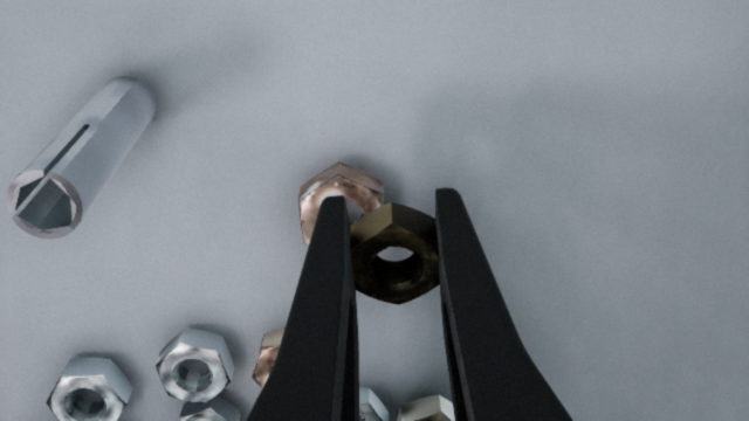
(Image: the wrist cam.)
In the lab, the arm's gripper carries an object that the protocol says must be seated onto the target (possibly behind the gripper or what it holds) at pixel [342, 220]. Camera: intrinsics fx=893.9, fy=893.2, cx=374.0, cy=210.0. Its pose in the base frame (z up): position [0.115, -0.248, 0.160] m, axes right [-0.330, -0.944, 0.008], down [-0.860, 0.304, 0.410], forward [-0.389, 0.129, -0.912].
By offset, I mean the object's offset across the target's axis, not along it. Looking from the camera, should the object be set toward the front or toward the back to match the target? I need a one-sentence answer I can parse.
It should be set toward the back.

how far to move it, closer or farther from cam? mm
farther, 4.7 mm

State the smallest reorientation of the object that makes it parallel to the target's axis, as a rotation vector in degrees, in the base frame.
[3, 11, 0]

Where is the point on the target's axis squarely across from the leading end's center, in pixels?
(340, 265)

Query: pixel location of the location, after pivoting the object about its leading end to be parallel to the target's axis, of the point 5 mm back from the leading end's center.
(395, 254)

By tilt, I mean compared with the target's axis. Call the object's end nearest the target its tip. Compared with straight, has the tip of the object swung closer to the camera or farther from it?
closer

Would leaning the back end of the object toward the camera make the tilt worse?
No

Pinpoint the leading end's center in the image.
(394, 240)

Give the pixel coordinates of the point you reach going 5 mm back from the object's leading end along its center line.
(395, 259)

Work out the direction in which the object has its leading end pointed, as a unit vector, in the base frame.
[0.19, -0.06, -0.98]

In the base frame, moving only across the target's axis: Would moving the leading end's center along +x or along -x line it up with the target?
-x

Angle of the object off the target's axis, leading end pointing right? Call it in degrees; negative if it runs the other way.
0

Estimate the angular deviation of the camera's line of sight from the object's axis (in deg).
38°

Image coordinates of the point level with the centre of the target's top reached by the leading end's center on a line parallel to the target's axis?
(391, 197)

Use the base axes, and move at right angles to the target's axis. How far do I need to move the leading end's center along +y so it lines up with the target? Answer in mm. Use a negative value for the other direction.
10.2

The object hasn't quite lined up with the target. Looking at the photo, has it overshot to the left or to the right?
It has overshot to the right.

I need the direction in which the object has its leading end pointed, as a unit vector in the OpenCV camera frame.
[-0.01, -0.58, 0.81]
